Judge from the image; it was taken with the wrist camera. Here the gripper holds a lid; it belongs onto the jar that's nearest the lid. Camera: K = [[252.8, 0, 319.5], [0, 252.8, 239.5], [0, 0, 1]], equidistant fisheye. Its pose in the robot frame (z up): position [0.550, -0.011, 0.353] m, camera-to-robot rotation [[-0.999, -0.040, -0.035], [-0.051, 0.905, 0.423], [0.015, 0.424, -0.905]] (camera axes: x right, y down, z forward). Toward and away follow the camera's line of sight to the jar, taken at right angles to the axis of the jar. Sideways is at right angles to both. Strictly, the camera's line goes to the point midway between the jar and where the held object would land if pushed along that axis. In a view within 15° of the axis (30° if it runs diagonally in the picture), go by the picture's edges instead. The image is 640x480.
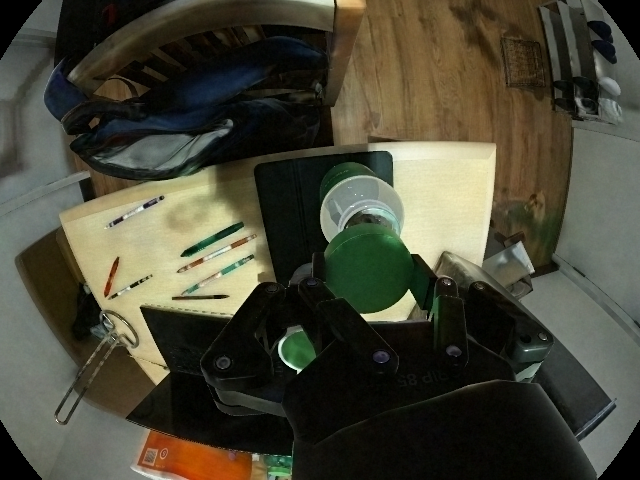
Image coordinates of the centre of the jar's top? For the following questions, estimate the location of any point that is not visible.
(372, 236)
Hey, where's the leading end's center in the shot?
(365, 264)
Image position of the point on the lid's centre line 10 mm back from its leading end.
(367, 271)
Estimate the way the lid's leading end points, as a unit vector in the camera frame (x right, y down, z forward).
[0.01, -0.37, 0.93]
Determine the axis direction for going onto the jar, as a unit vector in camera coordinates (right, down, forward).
[-0.01, -0.42, 0.91]
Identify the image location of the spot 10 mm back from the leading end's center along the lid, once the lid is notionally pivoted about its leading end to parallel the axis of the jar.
(368, 272)
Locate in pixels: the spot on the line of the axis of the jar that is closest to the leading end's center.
(381, 256)
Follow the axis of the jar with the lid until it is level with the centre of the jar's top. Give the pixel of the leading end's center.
(358, 243)
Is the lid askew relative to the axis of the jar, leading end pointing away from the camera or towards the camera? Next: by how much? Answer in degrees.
4 deg away
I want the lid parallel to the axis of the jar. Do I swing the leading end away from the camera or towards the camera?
Towards
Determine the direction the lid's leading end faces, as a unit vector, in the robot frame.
[-0.03, 0.06, -1.00]
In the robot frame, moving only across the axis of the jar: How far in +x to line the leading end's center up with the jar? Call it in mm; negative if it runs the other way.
-10.3
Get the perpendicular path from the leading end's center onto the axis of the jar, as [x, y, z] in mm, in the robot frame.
[-10.3, -6.8, 0.0]
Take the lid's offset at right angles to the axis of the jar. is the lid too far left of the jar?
yes
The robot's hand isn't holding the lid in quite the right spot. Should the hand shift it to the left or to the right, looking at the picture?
It should shift it to the right.
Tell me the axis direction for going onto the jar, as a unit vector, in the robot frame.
[0.00, 0.00, -1.00]
